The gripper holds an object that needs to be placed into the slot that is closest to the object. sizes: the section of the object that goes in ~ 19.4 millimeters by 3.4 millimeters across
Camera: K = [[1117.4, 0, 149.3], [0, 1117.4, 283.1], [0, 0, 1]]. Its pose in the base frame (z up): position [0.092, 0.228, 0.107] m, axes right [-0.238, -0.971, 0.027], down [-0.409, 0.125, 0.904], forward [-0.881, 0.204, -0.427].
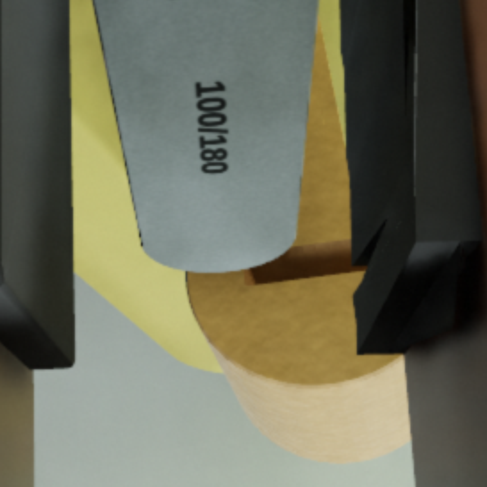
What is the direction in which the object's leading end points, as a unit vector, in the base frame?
[-0.99, 0.16, -0.03]
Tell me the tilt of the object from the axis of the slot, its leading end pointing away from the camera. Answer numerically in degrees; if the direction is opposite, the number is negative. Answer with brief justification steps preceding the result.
Leading end at [219, 261]
50 mm back along its center line: [207, 38]
If it were straight, that would be at [121, 33]
The difference has a component of 29.1 px toward the camera
At about 8.55 px/mm, that's 29.1 / 8.55 = 3.4 mm
Its back end leans asin(3.4 / 50) = 4° that way, so its leading end points away from the camera
=> 4
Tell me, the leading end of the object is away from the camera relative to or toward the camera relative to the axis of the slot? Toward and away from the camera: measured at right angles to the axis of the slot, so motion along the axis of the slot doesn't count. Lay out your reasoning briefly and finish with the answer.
Leading end at [219, 261], slot at [315, 260]
Gap along the axis ≈ 17.1 mm
Pushed straight in, it lands at [240, 311]
Its miss has a component of 25.0 px toward the camera
Scale that way ≈ 6.17 px/mm
Offset = 25.0 / 6.17 = 4.1 mm
=> Toward
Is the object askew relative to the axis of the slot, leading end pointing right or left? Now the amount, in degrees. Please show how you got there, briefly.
Leading end at [219, 261]
50 mm back along its center line: [207, 38]
If it were straight, that would be at [121, 33]
The difference has a component of 80.0 px right
At about 10.84 px/mm, that's 80.0 / 10.84 = 7.4 mm
Its back end leans asin(7.4 / 50) = 9° that way, so its leading end points left
=> 9° left
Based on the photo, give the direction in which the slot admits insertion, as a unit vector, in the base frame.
[-1.00, 0.00, 0.00]
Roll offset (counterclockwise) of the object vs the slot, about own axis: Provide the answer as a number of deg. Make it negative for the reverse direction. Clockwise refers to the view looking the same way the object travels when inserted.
0
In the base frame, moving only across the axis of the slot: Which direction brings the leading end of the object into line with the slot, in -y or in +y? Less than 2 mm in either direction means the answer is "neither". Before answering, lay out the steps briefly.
Move right ≈ 12.7 mm, along [0.00, -0.98, -0.21]
Move away from the camera ≈ 4.0 mm, along [0.00, 0.21, -0.98]
y: 12.7 × -0.98 + 4.0 × 0.21 = -11.6 mm
=> -y
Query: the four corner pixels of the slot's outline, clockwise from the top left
[242, 253], [387, 233], [391, 267], [245, 286]
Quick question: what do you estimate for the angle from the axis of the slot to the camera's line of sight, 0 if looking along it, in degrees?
26
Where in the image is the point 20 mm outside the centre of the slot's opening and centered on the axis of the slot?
[299, 195]
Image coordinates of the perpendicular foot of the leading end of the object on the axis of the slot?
[302, 205]
